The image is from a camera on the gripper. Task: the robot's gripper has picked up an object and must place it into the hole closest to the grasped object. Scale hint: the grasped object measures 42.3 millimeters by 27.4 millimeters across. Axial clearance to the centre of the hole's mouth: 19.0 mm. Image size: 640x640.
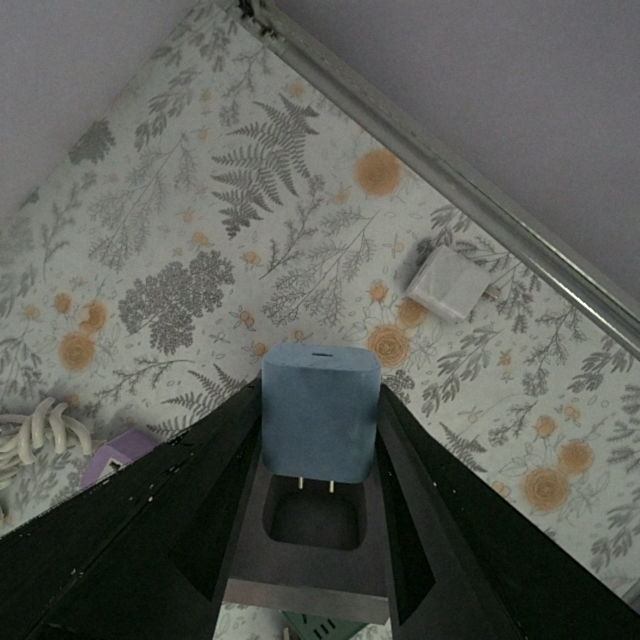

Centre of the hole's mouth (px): (315, 500)
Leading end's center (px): (316, 485)
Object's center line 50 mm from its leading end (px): (321, 373)
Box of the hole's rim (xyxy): [262, 462, 367, 550]
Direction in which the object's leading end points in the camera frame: [-0.04, 0.98, 0.17]
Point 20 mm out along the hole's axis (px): (316, 476)
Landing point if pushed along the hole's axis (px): (315, 507)
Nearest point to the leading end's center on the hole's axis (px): (316, 477)
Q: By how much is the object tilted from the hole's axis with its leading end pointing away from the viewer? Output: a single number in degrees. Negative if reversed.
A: -18
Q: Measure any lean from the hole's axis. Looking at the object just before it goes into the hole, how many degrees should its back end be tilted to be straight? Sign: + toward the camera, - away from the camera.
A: +18°
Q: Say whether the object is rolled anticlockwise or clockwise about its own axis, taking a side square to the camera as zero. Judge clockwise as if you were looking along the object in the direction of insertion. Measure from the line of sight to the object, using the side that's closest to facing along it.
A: Clockwise
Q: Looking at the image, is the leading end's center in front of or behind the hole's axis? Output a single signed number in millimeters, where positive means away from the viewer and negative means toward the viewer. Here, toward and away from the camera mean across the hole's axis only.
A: -2.8
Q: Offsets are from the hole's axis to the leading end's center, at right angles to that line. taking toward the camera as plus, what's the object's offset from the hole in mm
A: +2.8 mm
